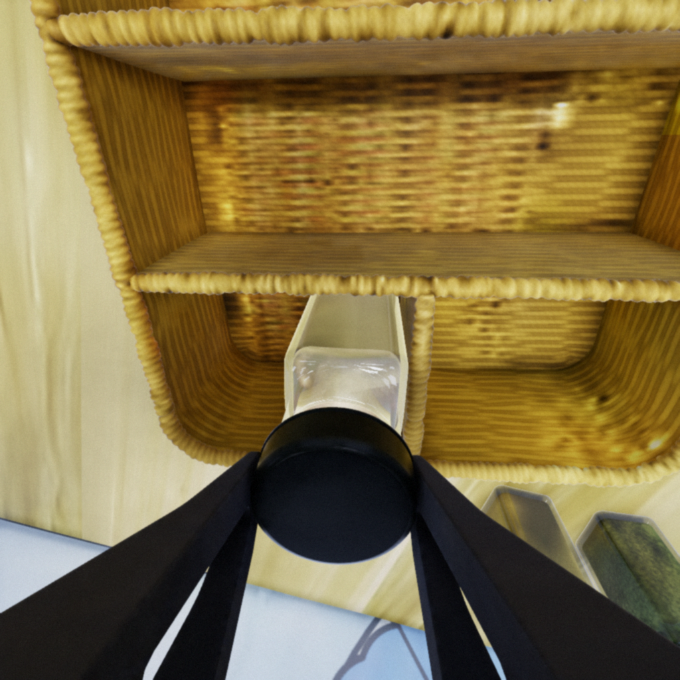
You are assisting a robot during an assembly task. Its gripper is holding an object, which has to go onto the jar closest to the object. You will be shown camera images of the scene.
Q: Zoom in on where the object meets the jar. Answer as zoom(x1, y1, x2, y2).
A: zoom(230, 330, 480, 580)
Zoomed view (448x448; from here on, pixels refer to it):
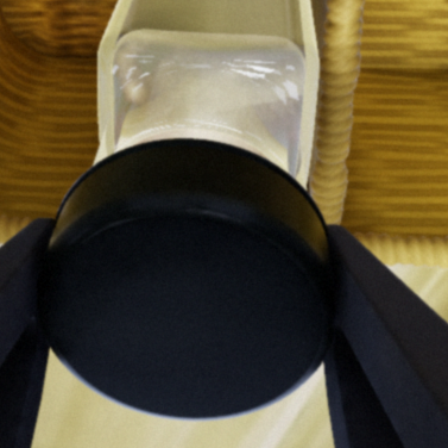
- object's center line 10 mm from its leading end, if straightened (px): (184, 307)
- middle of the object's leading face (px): (190, 253)
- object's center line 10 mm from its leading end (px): (185, 304)
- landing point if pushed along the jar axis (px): (195, 210)
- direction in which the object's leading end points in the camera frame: [0.07, -0.41, 0.91]
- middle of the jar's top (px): (196, 209)
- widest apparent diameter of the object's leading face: 278 px
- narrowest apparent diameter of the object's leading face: 214 px
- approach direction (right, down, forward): [0.08, -0.46, 0.88]
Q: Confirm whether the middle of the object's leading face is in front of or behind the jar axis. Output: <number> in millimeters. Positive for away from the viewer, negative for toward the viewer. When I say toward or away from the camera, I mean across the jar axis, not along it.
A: 0.2
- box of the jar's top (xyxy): [87, 118, 307, 286]
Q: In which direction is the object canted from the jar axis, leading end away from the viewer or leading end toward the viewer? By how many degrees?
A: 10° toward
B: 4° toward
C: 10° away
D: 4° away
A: D
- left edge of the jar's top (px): (86, 196)
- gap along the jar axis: 9.6 mm
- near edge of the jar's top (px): (206, 118)
